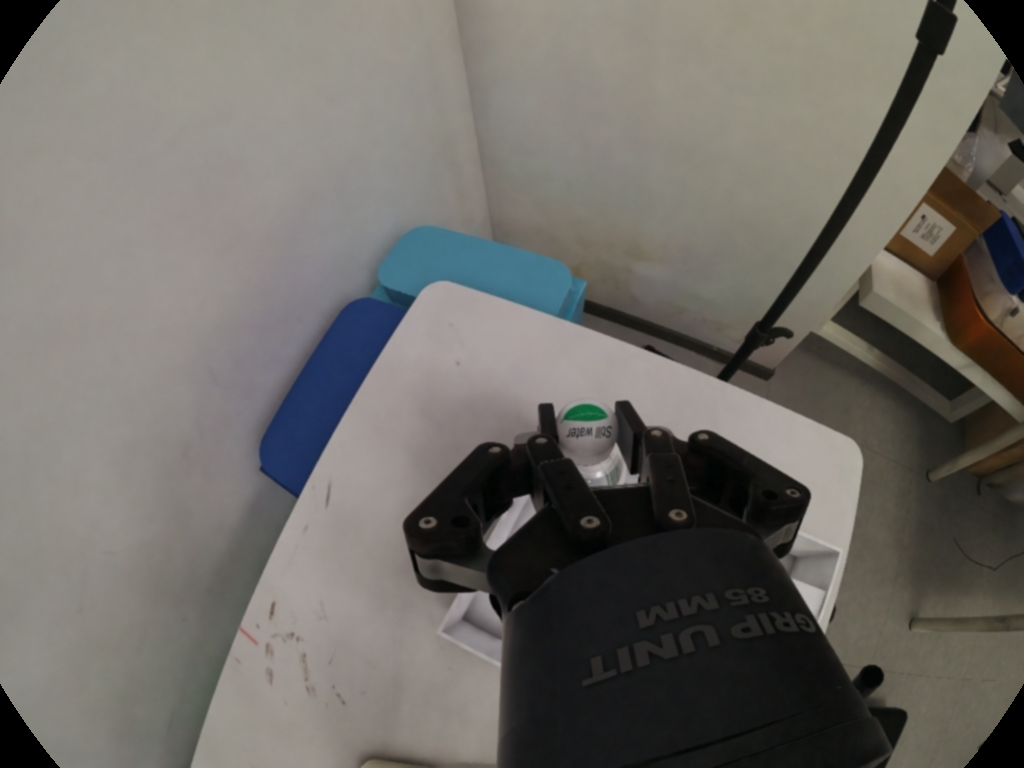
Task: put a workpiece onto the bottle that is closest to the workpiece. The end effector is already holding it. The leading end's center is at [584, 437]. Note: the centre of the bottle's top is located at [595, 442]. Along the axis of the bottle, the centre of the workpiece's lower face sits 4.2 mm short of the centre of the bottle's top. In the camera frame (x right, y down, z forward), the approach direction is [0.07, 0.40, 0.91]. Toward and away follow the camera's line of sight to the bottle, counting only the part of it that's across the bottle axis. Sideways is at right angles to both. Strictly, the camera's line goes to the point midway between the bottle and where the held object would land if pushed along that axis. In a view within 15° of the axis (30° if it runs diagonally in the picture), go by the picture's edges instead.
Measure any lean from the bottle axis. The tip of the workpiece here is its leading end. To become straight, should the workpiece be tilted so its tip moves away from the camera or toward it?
It should be tilted so its tip moves away from the camera.
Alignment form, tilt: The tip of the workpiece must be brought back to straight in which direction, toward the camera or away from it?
The tip must be brought back 4.7° away from the camera.
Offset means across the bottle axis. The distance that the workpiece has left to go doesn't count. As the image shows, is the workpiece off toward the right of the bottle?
No
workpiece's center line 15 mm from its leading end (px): [587, 426]
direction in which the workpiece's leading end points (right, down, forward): [0.06, 0.48, 0.88]
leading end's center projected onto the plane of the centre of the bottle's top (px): [583, 439]
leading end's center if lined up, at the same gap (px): [596, 440]
